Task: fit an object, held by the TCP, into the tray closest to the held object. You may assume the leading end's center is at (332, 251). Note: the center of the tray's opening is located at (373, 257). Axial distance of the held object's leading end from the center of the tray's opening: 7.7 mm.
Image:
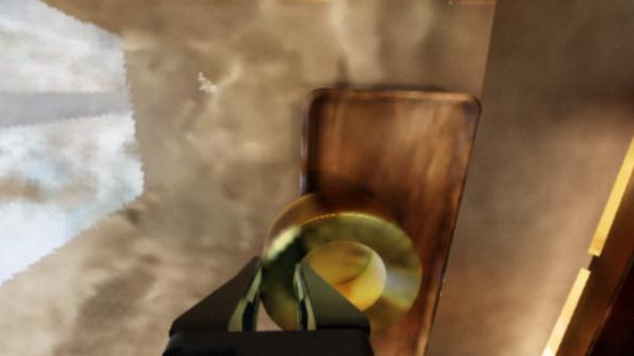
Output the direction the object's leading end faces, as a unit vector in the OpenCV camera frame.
[-0.05, -0.29, 0.96]

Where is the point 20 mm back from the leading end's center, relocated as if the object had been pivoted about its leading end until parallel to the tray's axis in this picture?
(335, 269)

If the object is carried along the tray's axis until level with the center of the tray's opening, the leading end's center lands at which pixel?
(331, 244)

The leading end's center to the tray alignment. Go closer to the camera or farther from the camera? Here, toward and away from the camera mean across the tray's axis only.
farther

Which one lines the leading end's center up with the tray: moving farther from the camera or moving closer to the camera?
farther

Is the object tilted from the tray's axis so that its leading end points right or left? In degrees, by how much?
3 deg left

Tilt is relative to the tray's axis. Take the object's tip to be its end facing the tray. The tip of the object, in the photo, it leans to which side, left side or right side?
left

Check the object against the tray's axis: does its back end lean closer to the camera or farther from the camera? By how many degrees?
1 deg farther

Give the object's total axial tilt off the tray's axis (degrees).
3
